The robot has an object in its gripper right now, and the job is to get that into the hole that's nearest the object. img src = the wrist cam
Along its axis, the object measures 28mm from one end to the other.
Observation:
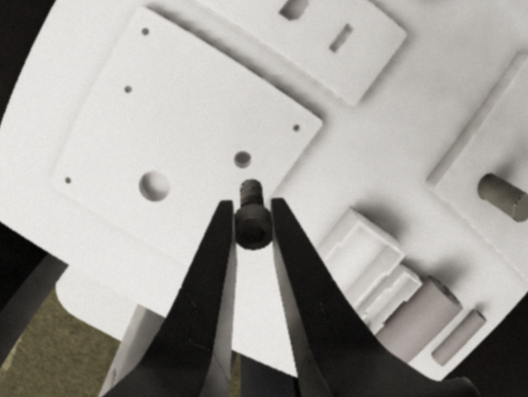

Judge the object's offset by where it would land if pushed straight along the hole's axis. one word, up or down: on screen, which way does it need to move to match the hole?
down

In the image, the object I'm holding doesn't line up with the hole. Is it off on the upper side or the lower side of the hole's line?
upper

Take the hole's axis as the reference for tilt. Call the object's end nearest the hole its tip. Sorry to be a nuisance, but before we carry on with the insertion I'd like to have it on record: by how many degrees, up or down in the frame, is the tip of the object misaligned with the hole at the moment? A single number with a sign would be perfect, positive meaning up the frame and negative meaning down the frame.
+11.9°

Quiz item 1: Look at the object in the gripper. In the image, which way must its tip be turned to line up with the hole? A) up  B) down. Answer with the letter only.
B

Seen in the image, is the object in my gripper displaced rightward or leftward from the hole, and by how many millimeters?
Rightward, 3 mm

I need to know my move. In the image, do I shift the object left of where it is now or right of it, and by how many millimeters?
Left of it, 3 mm
